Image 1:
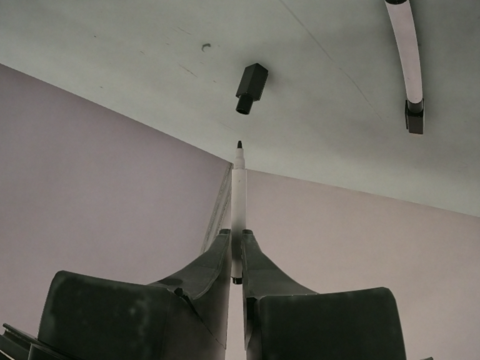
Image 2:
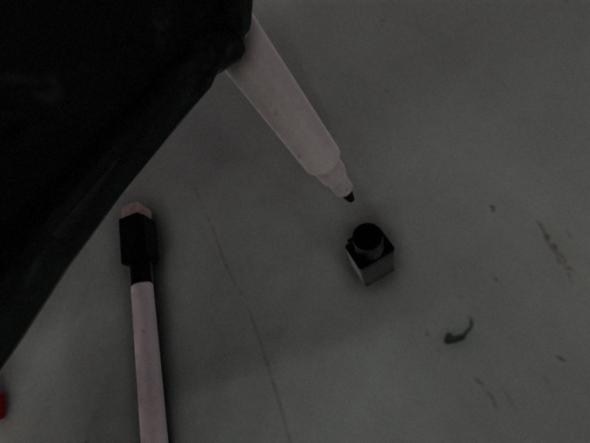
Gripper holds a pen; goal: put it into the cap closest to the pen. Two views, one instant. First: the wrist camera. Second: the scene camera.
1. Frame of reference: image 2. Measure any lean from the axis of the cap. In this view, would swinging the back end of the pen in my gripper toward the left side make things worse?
Yes

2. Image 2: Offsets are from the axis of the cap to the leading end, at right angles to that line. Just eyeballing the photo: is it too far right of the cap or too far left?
It's too far left.

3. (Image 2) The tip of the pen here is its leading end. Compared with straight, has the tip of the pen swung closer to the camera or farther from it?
closer

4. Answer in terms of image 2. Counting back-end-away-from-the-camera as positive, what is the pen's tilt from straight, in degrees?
9 degrees

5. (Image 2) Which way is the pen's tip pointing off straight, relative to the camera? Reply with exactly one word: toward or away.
toward

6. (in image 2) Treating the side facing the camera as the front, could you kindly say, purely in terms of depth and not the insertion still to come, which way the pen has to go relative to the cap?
Toward the front

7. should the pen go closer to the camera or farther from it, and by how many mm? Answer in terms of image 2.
closer to the camera, 3.9 mm

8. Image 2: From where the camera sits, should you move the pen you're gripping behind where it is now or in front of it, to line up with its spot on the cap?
In front
